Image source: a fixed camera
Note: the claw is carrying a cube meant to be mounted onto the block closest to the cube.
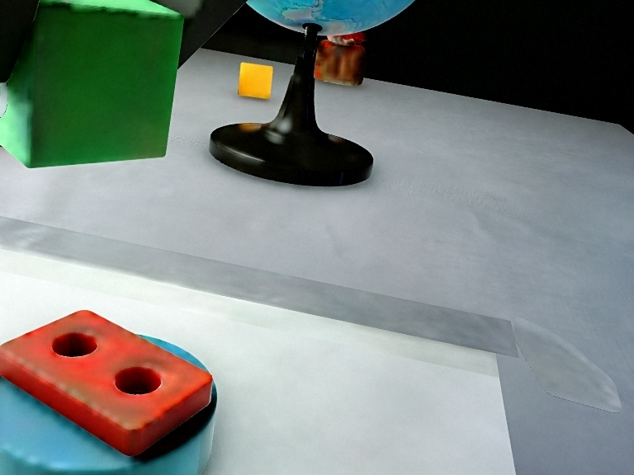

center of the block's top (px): (105, 360)
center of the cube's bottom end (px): (67, 137)
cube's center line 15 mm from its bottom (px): (72, 59)
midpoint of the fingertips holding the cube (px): (61, 74)
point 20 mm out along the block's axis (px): (109, 281)
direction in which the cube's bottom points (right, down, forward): [-0.22, 0.88, 0.41]
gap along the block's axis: 51.5 mm
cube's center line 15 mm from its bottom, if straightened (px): (68, 57)
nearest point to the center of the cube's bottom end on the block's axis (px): (115, 139)
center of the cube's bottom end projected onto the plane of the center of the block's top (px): (64, 365)
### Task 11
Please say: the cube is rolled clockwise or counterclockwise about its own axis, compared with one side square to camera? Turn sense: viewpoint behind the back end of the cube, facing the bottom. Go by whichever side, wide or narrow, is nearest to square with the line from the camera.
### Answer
counterclockwise
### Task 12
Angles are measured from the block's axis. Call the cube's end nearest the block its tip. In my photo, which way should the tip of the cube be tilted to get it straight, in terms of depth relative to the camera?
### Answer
Toward the camera
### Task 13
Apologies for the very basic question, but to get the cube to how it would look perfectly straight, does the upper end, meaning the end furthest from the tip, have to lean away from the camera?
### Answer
Yes
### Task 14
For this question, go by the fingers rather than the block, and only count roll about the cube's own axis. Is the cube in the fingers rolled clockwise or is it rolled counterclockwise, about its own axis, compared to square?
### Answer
clockwise
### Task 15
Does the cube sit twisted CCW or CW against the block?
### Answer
It sits twisted 13° CW.
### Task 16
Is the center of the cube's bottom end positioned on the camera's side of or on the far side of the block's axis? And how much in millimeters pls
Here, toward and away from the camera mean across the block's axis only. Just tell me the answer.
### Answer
1.4 mm to the camera's side
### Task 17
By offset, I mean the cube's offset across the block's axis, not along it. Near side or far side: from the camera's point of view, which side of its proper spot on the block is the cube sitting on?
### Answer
Near side
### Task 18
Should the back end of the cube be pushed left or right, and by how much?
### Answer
Left, 3°
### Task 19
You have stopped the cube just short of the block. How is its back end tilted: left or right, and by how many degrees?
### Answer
Right, 3°
